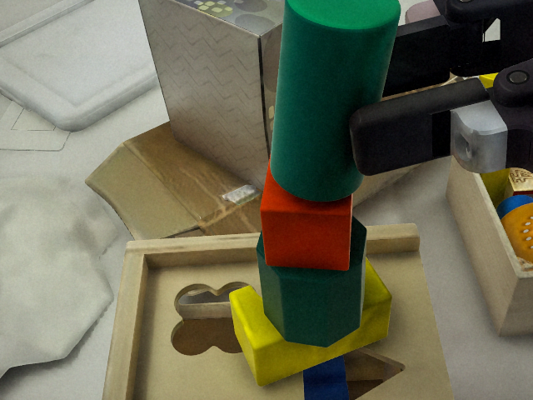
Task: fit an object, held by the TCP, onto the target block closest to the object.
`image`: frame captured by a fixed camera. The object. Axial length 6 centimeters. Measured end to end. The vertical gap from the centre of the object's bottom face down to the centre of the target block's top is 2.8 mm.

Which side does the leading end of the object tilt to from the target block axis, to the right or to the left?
left
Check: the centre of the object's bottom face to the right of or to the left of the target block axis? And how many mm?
right, 2.7 mm
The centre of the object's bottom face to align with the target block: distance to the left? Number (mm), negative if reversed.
2.7
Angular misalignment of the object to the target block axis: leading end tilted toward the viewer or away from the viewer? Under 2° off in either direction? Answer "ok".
ok
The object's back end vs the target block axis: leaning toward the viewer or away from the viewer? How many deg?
away, 1°
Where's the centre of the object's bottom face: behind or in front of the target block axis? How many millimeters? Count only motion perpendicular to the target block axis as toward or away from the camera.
behind, 0.6 mm
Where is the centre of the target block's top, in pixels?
(308, 178)
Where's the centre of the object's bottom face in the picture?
(316, 170)
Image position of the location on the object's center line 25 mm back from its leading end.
(326, 107)
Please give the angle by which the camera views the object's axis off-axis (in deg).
49°
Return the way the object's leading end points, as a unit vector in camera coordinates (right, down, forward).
[-0.06, 0.72, 0.70]
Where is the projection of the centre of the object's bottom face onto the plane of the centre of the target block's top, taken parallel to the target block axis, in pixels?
(316, 176)
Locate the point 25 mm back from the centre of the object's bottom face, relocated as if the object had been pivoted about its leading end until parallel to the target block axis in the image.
(316, 108)
